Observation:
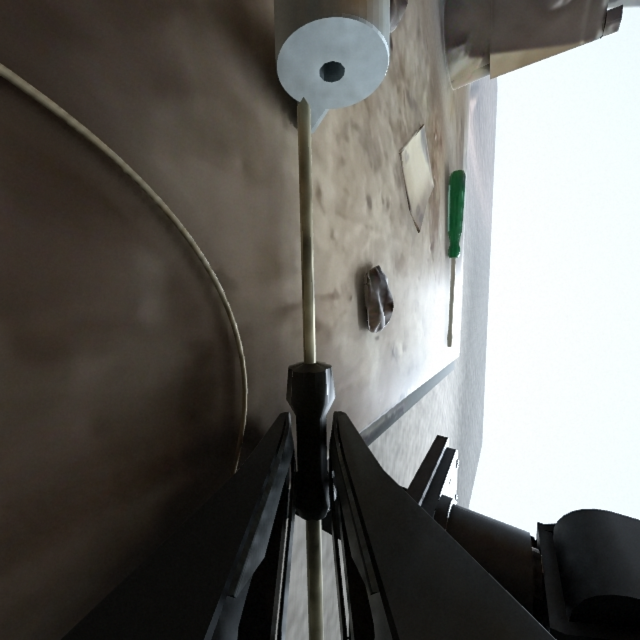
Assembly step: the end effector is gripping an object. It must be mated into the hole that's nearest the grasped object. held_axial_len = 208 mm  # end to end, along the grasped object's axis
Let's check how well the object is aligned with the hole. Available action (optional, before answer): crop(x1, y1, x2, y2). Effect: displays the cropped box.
crop(230, 20, 380, 170)
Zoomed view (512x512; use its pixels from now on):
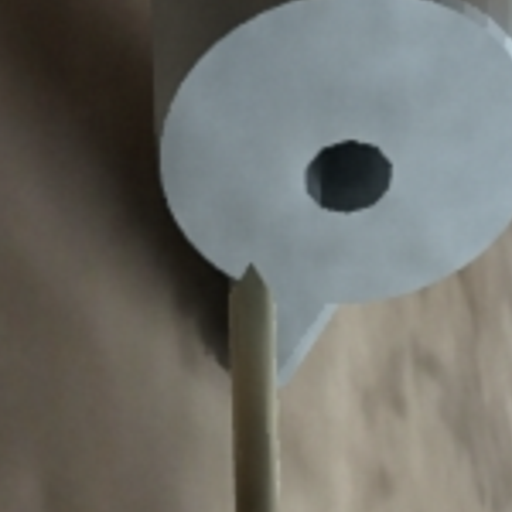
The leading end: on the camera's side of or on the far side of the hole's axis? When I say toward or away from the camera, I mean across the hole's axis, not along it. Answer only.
far side
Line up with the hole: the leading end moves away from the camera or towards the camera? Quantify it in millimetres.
towards, 1.7 mm
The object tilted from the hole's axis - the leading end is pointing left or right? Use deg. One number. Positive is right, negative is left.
0
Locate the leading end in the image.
x=251, y=261
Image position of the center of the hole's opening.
x=348, y=178
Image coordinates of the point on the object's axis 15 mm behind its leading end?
x=255, y=449
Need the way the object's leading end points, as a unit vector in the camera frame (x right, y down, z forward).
[-0.02, -0.99, -0.11]
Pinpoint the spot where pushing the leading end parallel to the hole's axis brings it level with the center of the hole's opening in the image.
x=249, y=196
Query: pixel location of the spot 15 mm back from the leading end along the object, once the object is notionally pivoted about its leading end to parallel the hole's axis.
x=255, y=447
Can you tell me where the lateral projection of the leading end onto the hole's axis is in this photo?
x=349, y=244
